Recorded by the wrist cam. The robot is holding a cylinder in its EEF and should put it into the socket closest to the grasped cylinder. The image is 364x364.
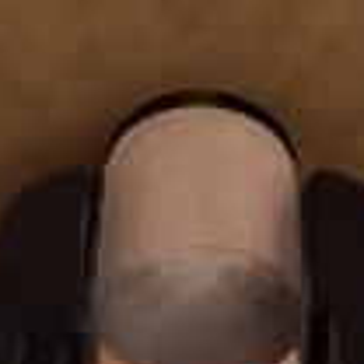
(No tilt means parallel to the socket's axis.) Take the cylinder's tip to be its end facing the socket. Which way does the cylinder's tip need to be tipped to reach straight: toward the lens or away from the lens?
Away from the lens, by 7°.

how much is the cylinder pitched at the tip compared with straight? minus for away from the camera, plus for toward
+7°

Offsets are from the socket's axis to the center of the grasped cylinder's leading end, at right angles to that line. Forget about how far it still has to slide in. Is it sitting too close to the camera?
Yes

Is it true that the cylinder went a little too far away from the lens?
No
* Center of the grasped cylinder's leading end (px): (199, 176)
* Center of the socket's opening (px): (199, 172)
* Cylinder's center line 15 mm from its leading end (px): (199, 245)
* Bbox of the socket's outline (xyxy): [102, 89, 297, 249]
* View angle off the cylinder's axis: 42°
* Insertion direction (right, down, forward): [0.06, -0.51, 0.86]
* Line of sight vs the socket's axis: 35°
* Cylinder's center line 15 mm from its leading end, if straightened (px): (197, 236)
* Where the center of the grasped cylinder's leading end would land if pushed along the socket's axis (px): (200, 161)
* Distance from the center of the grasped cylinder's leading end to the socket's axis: 2.2 mm
